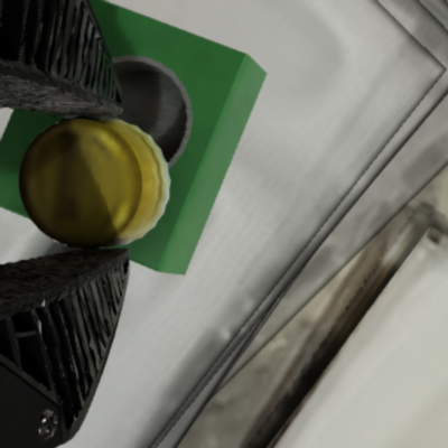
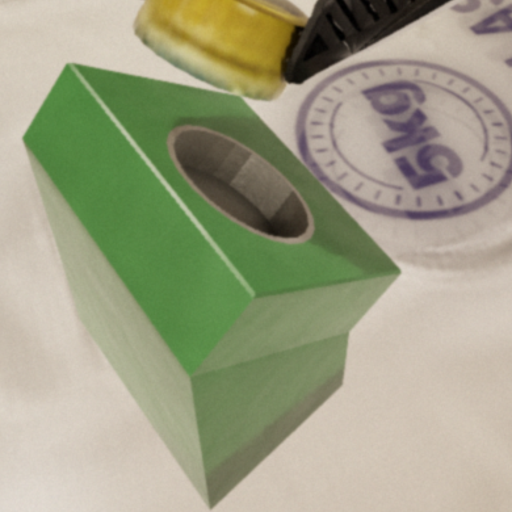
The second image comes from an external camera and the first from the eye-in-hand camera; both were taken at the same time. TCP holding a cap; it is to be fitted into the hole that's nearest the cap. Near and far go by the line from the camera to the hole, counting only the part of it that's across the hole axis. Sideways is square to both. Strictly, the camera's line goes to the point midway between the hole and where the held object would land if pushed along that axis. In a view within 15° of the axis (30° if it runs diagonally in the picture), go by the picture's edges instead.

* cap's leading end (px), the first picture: [108, 182]
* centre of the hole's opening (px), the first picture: [128, 120]
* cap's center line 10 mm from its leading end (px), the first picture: [87, 183]
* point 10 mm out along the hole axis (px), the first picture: [109, 110]
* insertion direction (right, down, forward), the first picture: [0.08, 0.08, 0.99]
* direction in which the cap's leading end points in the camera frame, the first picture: [0.08, -0.07, 0.99]
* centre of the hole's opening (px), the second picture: [243, 181]
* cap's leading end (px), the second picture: [209, 59]
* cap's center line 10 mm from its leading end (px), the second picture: [233, 7]
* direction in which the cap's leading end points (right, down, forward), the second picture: [-0.45, 0.83, 0.33]
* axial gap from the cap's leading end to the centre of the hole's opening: 14.6 mm
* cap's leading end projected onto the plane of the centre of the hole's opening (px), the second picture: [165, 123]
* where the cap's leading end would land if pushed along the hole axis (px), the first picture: [135, 191]
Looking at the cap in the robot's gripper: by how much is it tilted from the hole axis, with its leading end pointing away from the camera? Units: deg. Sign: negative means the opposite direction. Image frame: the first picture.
4
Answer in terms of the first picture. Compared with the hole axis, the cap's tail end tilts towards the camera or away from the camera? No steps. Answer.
towards
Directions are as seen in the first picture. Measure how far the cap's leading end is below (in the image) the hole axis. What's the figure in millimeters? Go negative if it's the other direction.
15.0
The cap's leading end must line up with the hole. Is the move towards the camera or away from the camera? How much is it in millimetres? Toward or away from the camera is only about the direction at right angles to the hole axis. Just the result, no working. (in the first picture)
away, 8.8 mm
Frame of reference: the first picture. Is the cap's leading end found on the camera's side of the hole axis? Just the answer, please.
yes
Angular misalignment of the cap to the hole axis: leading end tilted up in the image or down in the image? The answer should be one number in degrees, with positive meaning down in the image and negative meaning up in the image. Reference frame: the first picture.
-8
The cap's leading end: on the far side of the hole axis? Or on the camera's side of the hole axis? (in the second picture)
far side
